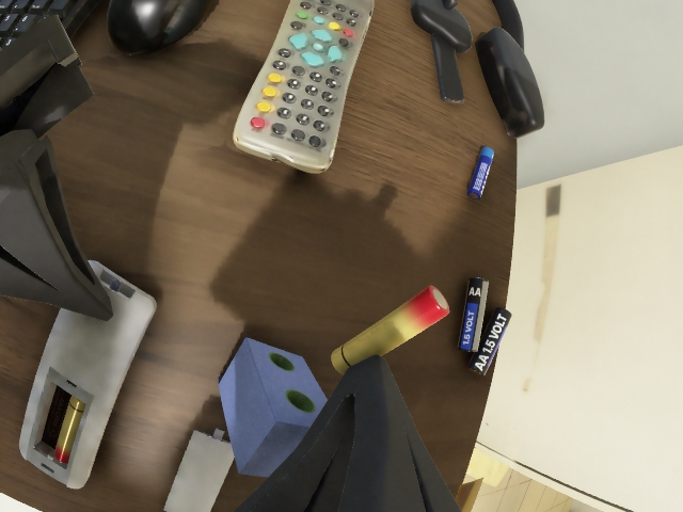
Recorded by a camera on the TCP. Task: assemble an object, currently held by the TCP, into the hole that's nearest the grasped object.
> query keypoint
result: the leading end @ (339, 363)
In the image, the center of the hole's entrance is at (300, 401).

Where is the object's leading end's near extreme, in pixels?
(333, 370)
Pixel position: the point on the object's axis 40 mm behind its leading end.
(429, 306)
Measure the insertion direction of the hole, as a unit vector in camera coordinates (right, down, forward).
[-0.53, 0.84, 0.07]
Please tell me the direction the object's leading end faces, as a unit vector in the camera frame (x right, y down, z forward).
[-0.68, 0.59, 0.45]
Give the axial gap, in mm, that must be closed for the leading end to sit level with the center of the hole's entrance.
22.0 mm
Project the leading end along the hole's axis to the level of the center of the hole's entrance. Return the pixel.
(308, 407)
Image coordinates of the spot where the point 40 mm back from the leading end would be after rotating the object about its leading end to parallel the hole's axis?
(402, 270)
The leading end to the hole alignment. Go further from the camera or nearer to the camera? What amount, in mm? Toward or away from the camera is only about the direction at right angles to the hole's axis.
Further, 0.5 mm
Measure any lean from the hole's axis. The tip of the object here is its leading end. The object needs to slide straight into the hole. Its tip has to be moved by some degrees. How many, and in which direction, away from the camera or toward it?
21 degrees, toward the camera.
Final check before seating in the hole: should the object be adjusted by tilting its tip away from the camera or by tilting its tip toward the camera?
It should be adjusted by tilting its tip 21° toward the camera.
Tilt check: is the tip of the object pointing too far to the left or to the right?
left
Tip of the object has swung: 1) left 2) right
1
